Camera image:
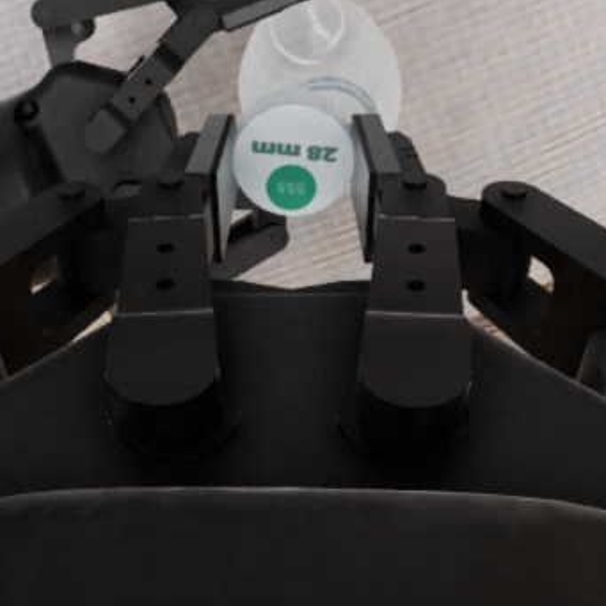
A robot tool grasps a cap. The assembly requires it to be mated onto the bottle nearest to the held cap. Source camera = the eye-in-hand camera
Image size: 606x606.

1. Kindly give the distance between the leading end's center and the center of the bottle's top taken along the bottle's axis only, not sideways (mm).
4

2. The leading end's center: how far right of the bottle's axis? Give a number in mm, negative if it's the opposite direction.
-10

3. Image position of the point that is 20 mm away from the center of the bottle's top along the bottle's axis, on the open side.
(334, 175)

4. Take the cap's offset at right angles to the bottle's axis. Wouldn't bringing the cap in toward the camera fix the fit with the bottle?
No

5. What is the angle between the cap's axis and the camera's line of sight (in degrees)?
18.8

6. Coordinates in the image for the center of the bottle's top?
(329, 147)

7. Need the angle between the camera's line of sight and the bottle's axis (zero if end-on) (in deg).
19.8

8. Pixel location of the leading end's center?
(293, 144)

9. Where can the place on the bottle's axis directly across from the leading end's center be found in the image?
(330, 153)

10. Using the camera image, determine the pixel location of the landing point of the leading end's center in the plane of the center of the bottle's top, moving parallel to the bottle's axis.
(293, 138)
